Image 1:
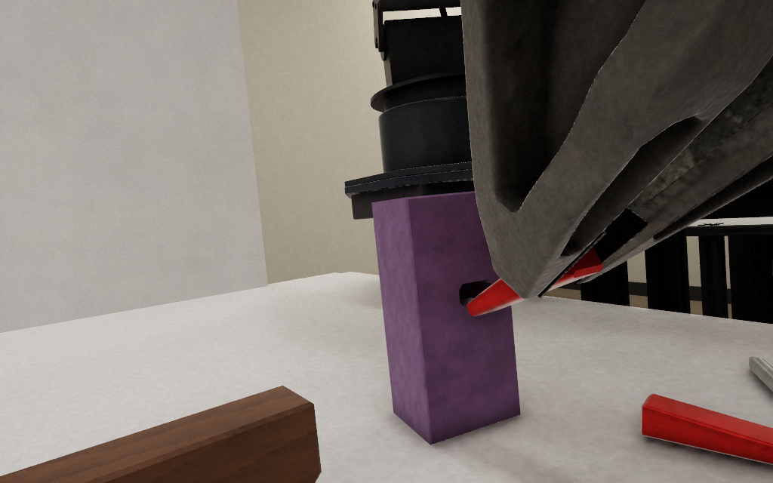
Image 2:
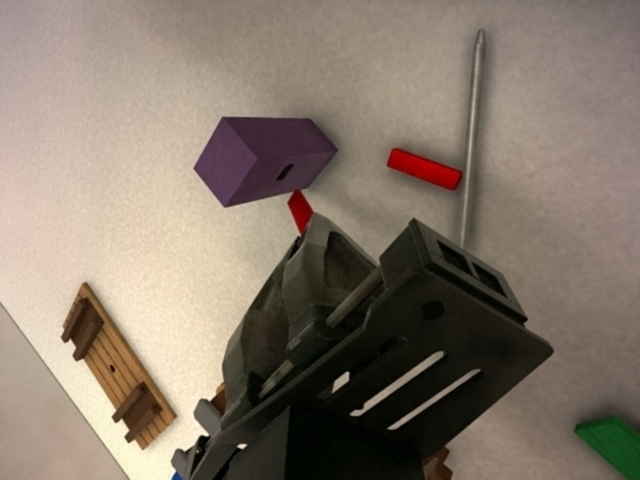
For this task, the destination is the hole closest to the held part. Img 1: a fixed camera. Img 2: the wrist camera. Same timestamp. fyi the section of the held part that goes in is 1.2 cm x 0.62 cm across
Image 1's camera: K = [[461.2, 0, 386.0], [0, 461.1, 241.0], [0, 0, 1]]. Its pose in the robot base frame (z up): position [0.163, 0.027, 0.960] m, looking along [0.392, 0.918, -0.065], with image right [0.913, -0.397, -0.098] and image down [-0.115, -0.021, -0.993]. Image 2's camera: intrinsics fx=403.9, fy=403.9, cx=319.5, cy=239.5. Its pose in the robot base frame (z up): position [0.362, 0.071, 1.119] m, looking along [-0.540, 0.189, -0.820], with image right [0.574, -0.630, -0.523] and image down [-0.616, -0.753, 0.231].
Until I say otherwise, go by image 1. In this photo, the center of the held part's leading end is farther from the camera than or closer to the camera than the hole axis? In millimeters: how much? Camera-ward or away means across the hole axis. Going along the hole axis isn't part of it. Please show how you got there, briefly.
Image 1: leading end at (480, 307), hole at (476, 293)
Image 2: leading end at (293, 195), hole at (285, 172)
Let g be the gap along the axis, d the offset away from image 1's camera, and s the offset downward in image 1
s ≈ 4.2 mm
In image 1 it looks 2.0 mm out along the axis: 0.58 g + 0.82 d - 0.02 s = 2.0
In image 2 it looks 13.3 mm out along the axis: 0.93 g - 0.06 d + 0.36 s = 13.3
Solving: g = 12.3 mm, d = -6.1 mm
=> closer, 6.1 mm

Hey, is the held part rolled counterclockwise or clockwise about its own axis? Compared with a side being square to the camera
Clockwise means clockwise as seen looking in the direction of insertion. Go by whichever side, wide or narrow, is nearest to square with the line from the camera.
clockwise

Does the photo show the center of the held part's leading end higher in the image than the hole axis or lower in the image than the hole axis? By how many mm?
lower, 4.2 mm

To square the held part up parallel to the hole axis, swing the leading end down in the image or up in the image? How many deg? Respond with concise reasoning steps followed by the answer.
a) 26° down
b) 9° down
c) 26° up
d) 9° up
Leading end at (480, 307)
10 mm back along its center line: (500, 296)
If it were straight, that would be at (501, 312)
The difference has a component of 15.2 px up in the image
At about 3.49 px/mm, that's 15.2 / 3.49 = 4.4 mm
Its rear end leans asin(4.4 / 10) = 26° that way, so its leading end points down in the image
=> c

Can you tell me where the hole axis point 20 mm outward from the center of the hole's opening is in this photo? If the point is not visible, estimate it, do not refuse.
(515, 301)

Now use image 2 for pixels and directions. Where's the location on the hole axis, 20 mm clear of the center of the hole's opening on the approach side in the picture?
(306, 197)

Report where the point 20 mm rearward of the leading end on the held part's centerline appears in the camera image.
(305, 219)

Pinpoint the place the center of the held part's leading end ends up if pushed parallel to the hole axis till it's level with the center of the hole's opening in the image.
(280, 180)

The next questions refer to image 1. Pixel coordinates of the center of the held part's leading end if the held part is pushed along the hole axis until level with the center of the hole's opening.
(459, 301)
